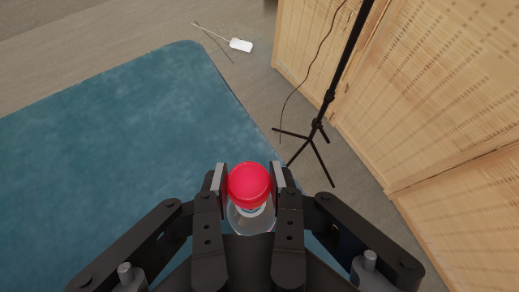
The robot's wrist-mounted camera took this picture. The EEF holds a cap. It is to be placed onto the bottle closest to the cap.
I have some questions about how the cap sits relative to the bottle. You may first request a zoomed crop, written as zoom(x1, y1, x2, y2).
zoom(200, 130, 300, 230)
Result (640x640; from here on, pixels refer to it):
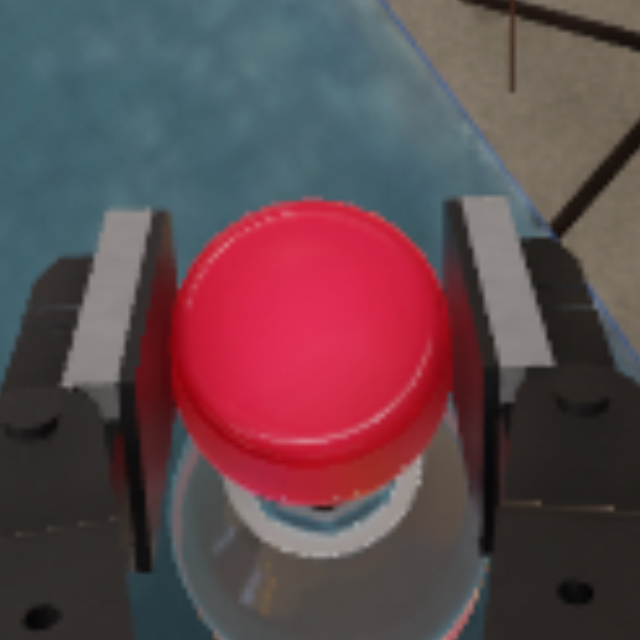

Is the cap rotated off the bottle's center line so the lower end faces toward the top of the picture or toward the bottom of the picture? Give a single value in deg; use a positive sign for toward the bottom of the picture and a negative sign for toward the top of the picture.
2

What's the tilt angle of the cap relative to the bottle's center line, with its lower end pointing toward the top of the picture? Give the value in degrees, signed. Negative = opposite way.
-2

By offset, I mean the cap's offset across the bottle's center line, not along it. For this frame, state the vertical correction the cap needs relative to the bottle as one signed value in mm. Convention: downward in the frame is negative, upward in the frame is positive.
+3.5 mm

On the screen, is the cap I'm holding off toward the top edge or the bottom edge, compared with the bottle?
bottom

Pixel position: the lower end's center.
(313, 367)

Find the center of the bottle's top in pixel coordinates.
(318, 431)

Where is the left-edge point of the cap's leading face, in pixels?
(174, 367)

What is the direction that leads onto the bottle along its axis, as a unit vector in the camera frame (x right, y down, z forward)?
[0.00, 0.40, 0.92]

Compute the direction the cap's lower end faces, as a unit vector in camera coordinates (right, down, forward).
[-0.02, 0.42, 0.91]
